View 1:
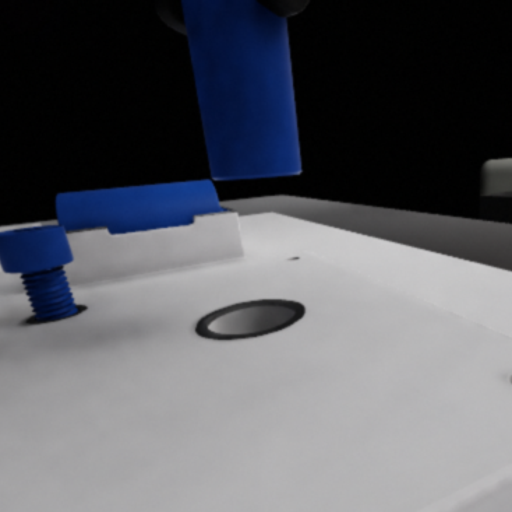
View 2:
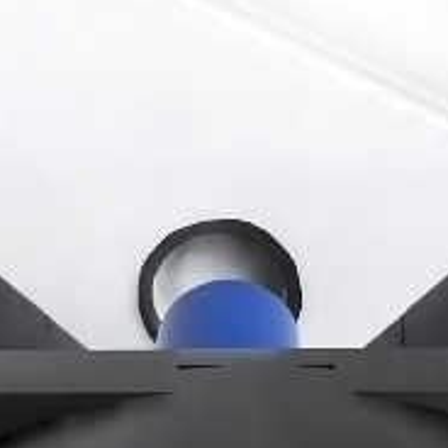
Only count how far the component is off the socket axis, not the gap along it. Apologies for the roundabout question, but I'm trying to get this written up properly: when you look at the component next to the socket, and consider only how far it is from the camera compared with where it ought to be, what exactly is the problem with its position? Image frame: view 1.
It's too far from the camera
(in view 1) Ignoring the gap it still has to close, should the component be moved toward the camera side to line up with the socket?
Yes
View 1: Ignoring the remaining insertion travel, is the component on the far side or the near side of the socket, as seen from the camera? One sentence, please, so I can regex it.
It is on the far side.
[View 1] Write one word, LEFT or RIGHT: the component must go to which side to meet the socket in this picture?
LEFT
